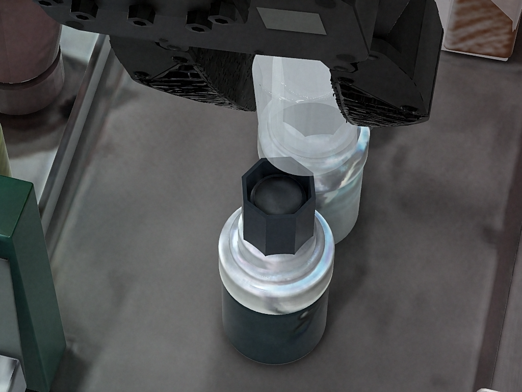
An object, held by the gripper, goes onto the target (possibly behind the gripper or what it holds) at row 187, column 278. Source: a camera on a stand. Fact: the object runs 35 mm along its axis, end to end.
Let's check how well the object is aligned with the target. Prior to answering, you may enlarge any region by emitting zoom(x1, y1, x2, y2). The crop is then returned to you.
zoom(200, 50, 440, 290)
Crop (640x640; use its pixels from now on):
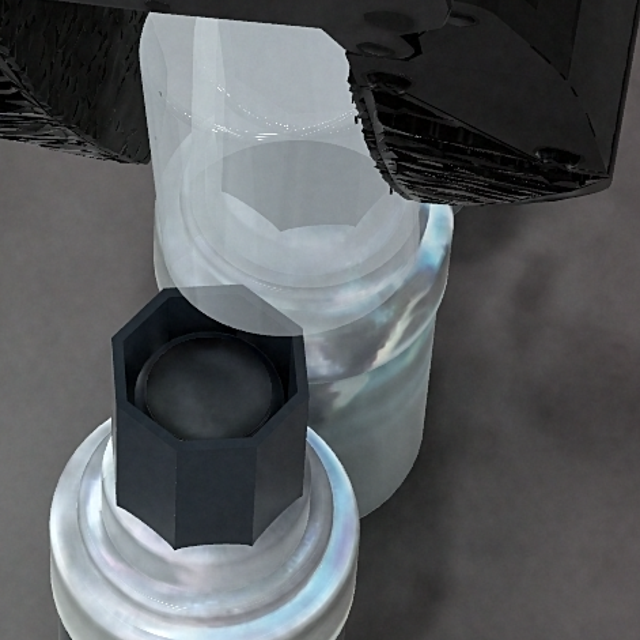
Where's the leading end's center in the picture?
[290, 236]
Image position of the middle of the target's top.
[209, 366]
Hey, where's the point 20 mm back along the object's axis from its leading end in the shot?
[281, 125]
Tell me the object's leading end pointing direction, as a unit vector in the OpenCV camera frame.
[0.08, 0.62, 0.78]
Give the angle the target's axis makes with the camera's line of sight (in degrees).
32
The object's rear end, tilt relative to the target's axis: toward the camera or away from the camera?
away
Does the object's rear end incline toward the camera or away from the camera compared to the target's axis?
away
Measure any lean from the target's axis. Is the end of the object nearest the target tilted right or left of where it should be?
right
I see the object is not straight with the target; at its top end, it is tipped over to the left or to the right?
It is tipped to the left.
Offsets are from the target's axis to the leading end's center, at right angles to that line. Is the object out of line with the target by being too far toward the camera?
No
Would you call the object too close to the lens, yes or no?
No
